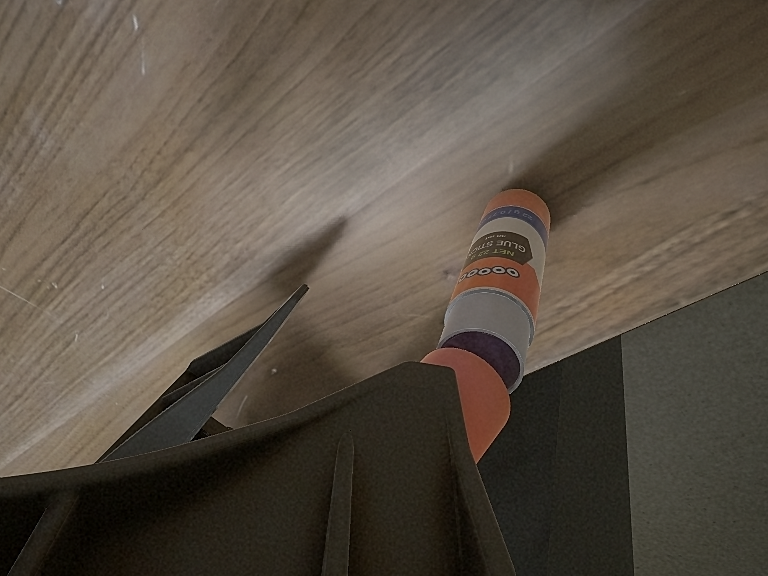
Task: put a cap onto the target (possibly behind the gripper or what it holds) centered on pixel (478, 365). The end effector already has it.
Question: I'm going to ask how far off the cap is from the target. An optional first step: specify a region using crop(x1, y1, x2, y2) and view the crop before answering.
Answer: crop(380, 260, 560, 440)
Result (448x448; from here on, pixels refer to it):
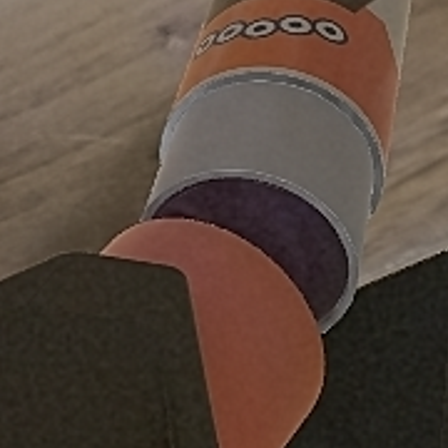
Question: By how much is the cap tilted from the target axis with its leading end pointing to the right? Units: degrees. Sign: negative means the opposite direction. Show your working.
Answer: Leading end at (204,330)
10 mm back along its center line: (160,382)
If it were straight, that would be at (186,394)
The difference has a component of 28.3 px to the left
At about 10.03 px/mm, that's 28.3 / 10.03 = 2.8 mm
Its back end leans asin(2.8 / 10) = 16° that way, so its leading end points to the right
Answer: 16
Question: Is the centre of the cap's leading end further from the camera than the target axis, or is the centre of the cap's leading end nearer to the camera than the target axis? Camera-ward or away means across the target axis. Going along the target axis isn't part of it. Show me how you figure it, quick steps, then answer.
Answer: Leading end at (204,330), target at (244,263)
Gap along the axis ≈ 9.2 mm
Pushed straight on, it lands at (219,277)
Its miss has a component of 20.2 px further from the camera
Scale that way ≈ 7.04 px/mm
Offset = 20.2 / 7.04 = 2.9 mm
Answer: Further
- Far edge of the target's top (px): (222,344)
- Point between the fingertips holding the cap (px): (86,379)
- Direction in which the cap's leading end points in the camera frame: [0.54, -0.39, 0.74]
